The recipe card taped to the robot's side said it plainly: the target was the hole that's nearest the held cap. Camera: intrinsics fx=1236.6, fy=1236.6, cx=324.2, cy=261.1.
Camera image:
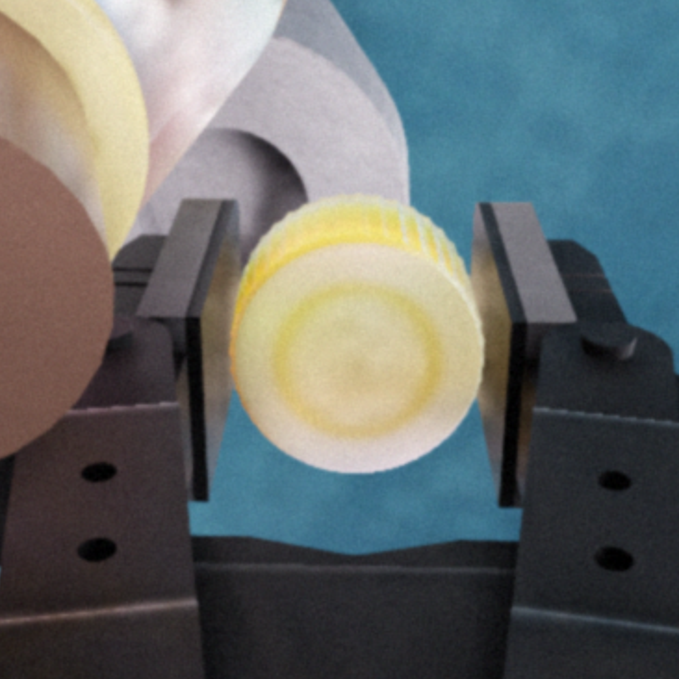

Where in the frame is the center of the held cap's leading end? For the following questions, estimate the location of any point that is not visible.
(354, 306)

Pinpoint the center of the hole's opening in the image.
(223, 212)

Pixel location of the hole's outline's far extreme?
(202, 289)

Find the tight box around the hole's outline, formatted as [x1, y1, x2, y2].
[137, 127, 309, 292]

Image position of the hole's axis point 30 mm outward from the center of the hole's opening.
(197, 268)

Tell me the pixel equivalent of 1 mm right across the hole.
5.5

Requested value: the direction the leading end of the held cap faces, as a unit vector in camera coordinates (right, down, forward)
[0.00, -0.29, 0.96]

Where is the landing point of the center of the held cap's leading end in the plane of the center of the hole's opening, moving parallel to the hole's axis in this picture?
(367, 178)

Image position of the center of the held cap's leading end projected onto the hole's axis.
(160, 349)

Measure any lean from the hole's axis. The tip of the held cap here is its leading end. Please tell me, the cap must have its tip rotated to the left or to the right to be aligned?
To the right.

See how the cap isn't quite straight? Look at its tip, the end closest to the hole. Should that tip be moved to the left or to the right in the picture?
Right

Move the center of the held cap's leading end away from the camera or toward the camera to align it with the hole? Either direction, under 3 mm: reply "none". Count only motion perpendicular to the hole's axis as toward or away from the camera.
away

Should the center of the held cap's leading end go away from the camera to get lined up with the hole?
yes

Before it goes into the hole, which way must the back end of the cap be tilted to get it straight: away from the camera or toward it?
The back end must be tilted 4° away from the camera.
